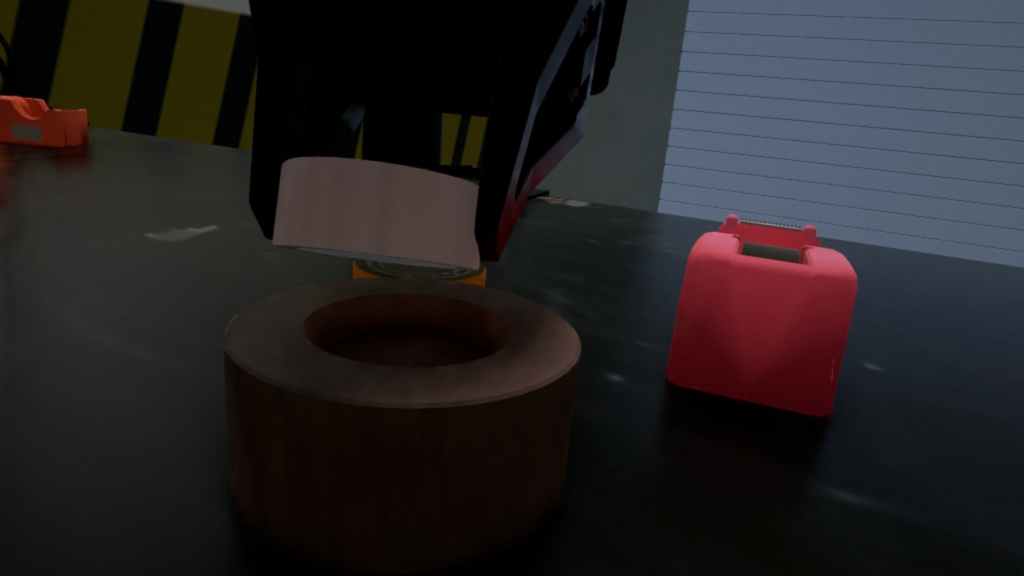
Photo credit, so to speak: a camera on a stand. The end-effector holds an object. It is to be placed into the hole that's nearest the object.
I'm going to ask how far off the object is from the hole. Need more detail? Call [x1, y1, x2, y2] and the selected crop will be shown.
[100, 100, 530, 530]
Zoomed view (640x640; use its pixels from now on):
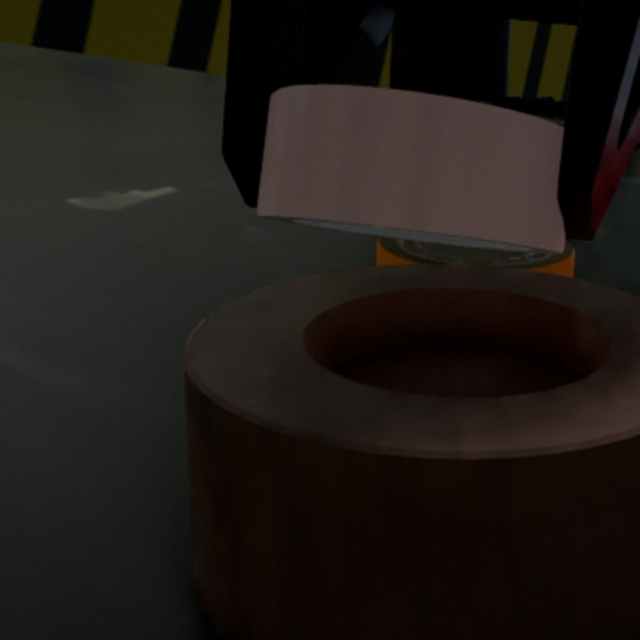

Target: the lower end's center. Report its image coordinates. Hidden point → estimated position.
(414, 236)

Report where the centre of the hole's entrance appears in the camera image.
(461, 335)

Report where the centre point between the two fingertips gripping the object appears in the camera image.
(412, 198)

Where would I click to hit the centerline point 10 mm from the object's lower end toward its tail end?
(422, 168)

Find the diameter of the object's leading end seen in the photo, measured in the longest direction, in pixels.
310

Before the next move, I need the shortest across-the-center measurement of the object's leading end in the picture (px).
11

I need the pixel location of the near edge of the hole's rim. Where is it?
(463, 397)

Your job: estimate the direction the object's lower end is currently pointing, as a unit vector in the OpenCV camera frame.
[-0.11, 0.99, -0.01]

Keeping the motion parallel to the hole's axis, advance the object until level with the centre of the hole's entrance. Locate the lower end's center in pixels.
(412, 328)

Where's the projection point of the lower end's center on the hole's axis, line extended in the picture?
(465, 242)

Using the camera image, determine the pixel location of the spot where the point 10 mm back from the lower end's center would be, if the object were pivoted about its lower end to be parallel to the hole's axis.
(416, 169)

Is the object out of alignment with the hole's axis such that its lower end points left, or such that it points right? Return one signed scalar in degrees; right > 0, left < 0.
-5

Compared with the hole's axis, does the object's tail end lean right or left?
right

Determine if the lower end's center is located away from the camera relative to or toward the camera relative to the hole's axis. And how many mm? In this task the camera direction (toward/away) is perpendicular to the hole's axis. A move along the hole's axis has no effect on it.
2.4 mm away

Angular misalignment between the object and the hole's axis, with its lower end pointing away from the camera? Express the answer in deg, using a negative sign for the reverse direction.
-17

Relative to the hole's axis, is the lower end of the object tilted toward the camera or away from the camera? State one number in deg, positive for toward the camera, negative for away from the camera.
+17

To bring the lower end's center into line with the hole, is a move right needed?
yes
